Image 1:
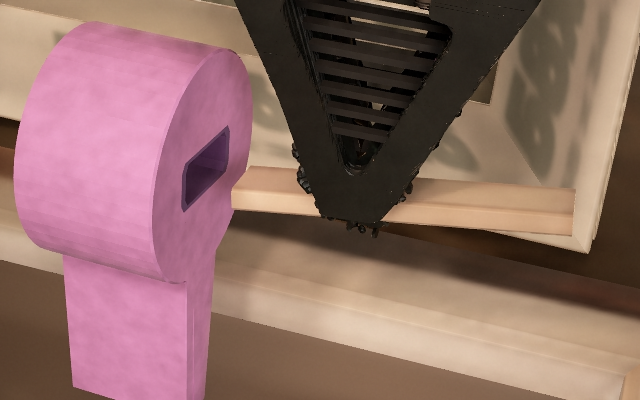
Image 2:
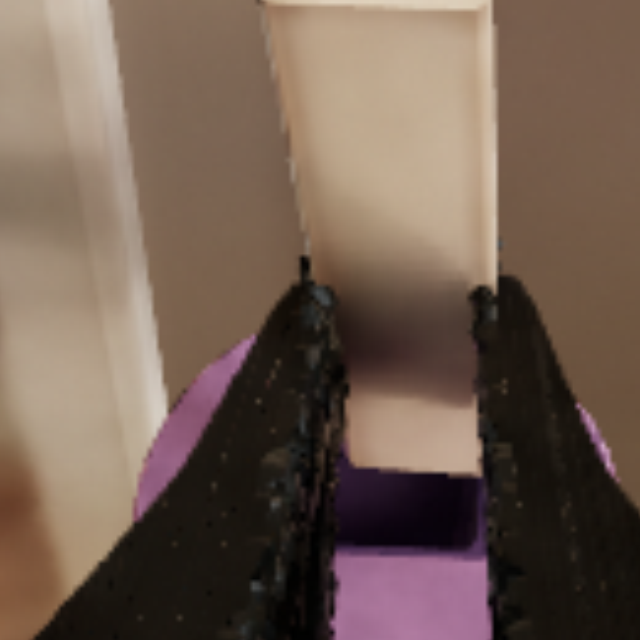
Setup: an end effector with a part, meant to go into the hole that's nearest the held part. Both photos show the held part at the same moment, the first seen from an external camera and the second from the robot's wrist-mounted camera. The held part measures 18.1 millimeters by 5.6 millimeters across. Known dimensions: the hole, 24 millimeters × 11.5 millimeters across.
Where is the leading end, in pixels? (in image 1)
(242, 186)
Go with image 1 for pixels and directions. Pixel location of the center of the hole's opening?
(206, 167)
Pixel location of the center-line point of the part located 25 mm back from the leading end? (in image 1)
(340, 194)
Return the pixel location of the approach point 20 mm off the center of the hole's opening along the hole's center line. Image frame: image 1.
(279, 185)
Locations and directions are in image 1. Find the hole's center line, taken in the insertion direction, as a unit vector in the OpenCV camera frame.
[-0.94, -0.23, 0.27]
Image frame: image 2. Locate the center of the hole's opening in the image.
(382, 502)
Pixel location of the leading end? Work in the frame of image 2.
(424, 448)
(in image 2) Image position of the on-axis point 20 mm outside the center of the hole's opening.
(393, 410)
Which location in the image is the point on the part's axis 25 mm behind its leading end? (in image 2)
(413, 341)
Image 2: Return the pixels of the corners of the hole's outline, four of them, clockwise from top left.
(290, 455), (477, 464), (479, 551), (282, 542)
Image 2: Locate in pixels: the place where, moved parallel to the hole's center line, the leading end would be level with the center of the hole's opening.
(417, 500)
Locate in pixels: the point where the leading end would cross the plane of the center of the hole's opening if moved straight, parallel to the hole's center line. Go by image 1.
(199, 176)
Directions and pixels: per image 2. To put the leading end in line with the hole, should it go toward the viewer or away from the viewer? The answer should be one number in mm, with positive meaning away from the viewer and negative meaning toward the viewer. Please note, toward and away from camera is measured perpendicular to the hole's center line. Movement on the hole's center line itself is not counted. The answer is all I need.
-1
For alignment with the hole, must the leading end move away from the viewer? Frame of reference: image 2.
No
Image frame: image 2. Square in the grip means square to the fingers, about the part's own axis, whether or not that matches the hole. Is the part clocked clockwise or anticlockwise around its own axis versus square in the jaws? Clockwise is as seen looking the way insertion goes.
Clockwise
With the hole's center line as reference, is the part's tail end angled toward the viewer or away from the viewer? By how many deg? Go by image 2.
7.0 degrees toward
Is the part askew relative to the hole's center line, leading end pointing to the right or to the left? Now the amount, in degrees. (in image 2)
6.5 degrees right
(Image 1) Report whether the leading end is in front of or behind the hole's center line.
In front
